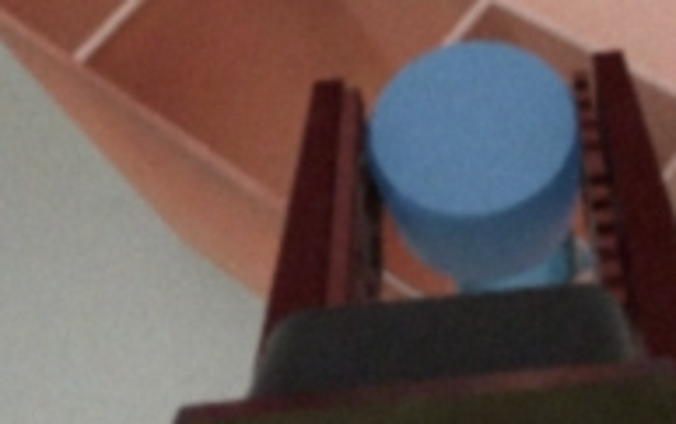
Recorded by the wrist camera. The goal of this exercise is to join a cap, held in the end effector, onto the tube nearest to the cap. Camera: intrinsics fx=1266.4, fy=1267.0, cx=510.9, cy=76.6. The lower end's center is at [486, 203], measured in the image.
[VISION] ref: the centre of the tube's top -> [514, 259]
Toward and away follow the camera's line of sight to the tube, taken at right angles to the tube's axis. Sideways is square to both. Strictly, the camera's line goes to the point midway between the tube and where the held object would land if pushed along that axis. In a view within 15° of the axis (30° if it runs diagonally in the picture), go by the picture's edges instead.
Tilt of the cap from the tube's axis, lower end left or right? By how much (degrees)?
7 deg left

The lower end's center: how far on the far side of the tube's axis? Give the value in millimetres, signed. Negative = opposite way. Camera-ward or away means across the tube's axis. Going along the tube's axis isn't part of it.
-3

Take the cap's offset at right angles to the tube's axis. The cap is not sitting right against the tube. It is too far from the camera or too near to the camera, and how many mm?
Too near to the camera, by 3 mm.
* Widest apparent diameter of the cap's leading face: 181 px
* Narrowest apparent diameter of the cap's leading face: 158 px
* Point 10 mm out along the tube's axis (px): [502, 232]
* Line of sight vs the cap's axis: 29 deg
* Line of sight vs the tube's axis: 27 deg
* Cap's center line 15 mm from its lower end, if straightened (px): [462, 151]
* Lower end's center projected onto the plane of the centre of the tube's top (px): [517, 276]
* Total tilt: 7 deg
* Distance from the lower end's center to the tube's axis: 3 mm
